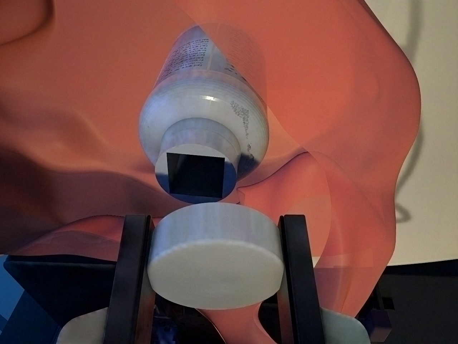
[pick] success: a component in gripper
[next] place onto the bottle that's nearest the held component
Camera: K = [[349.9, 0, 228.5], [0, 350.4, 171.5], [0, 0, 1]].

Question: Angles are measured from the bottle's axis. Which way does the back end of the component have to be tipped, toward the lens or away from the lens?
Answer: Toward the lens
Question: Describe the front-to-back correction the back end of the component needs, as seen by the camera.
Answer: Leaning toward the camera
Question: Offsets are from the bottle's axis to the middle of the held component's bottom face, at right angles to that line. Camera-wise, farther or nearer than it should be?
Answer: Nearer
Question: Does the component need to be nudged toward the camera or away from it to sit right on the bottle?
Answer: Away from it
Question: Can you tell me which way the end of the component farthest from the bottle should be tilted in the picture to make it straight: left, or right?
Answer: Left
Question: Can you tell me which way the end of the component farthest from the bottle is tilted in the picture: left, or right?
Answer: Right
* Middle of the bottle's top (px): (195,176)
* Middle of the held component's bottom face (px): (216,243)
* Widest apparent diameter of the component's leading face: 129 px
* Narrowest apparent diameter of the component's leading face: 73 px
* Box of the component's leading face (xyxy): [152, 202, 281, 275]
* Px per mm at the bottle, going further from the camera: 1.9
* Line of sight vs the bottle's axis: 44 degrees
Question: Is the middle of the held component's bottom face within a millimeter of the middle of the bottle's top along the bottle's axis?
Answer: No
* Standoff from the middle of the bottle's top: 31 mm
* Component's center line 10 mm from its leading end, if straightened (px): (213,272)
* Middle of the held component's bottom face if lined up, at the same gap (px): (181,245)
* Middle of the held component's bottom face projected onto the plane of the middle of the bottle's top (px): (225,174)
